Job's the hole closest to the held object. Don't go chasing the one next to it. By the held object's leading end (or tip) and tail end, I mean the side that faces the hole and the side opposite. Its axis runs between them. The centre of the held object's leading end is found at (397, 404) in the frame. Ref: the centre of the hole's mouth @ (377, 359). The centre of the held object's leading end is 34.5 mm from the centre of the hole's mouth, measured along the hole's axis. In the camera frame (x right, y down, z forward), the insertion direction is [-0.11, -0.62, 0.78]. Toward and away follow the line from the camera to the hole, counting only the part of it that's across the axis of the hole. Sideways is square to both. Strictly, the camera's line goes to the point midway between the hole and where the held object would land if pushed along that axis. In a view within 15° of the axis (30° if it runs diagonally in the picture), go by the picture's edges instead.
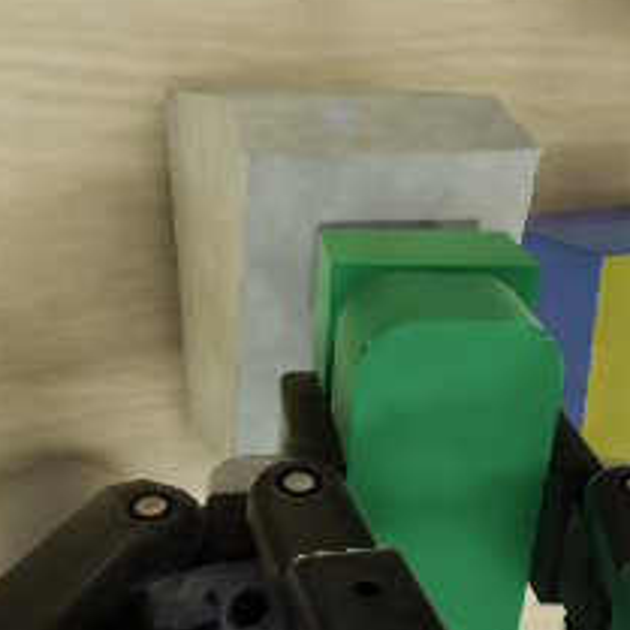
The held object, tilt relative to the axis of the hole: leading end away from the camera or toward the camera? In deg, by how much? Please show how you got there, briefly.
If it were straight, the held object would be seen about 40° from end-on
It's seen about 27° from end-on
Its tail end leans 40 - 27 = 13° toward the camera, so its leading end points away from the camera
So: 13 degrees away
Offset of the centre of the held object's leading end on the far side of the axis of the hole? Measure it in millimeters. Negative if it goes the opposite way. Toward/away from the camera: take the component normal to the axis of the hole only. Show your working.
Leading end at (397, 404), hole at (377, 359)
Gap along the axis ≈ 34.5 mm
Pushed straight in, it lands at (357, 304)
Its miss has a component of 58.6 px toward the camera
Scale that way ≈ 3.9 px/mm
Offset = 58.6 / 3.9 = 15.0 mm
So: -15.0
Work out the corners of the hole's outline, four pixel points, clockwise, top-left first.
(314, 221), (480, 218), (429, 470), (291, 477)
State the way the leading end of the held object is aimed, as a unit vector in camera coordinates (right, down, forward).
[-0.01, -0.45, 0.89]
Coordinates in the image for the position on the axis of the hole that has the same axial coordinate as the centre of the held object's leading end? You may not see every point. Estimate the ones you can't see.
(419, 462)
